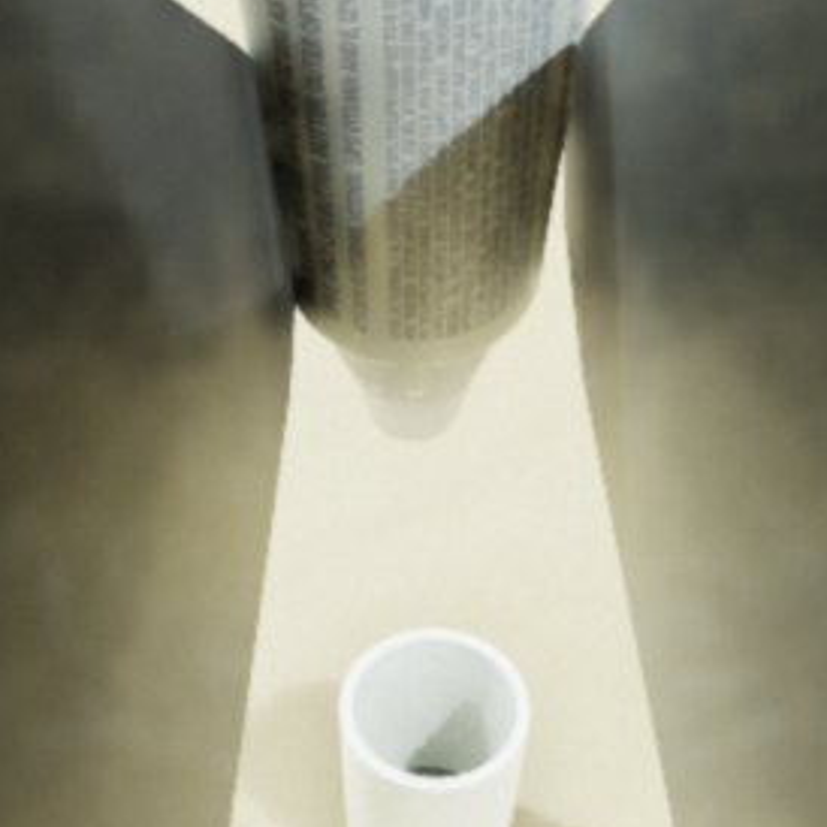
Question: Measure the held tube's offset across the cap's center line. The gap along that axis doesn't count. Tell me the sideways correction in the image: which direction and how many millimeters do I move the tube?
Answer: Right, 3.0 mm

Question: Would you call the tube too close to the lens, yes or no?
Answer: No

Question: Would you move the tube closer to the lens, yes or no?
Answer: Yes

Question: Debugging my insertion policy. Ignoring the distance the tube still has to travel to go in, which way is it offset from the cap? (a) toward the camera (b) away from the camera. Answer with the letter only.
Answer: b

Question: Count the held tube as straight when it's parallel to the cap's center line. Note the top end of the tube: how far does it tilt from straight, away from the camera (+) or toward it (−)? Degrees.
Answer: -12°
